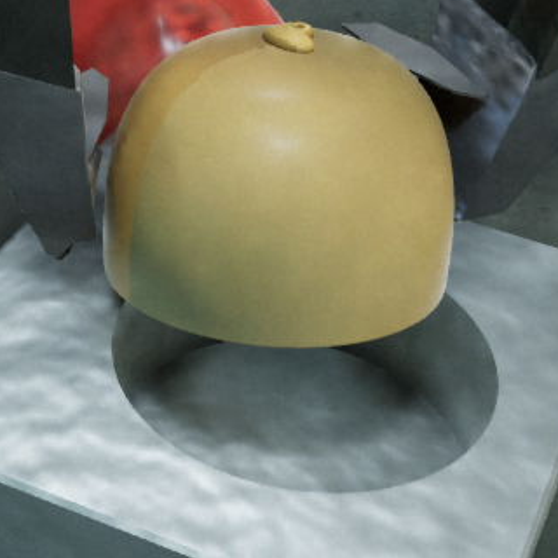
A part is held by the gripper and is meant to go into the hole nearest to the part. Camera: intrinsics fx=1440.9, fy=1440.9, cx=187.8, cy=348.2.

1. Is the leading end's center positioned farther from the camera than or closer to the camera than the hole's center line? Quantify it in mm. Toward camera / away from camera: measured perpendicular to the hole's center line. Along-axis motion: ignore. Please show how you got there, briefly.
Leading end at (275, 269), hole at (306, 351)
Gap along the axis ≈ 6.5 mm
Pushed straight in, it lands at (270, 306)
Its miss has a component of 39.8 px farther from the camera
Scale that way ≈ 4.69 px/mm
Offset = 39.8 / 4.69 = 8.5 mm
Final answer: 8.5 mm farther
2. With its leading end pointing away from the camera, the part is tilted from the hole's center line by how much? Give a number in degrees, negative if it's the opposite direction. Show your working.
If it were straight, the part would be seen about 52° from end-on
It's seen about 64° from end-on
Its back end leans 64 - 52 = 12° farther from the camera, so its leading end points closer to the camera
Final answer: -12
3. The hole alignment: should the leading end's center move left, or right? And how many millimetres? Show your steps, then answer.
Leading end at (275, 269), hole at (306, 351)
Gap along the axis ≈ 6.5 mm
Pushed straight in, it lands at (270, 306)
Its miss has a component of 41.9 px left
Scale that way ≈ 7.34 px/mm
Offset = 41.9 / 7.34 = 5.7 mm
Final answer: 5.7 mm right
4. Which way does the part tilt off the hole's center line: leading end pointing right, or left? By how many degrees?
4° right
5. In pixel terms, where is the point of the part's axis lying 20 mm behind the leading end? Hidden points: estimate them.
(284, 130)
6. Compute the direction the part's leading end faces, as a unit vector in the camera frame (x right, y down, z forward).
[-0.03, 0.87, 0.50]
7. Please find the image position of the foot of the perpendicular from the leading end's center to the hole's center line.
(312, 314)
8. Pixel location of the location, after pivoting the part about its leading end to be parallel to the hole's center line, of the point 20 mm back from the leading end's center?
(291, 145)
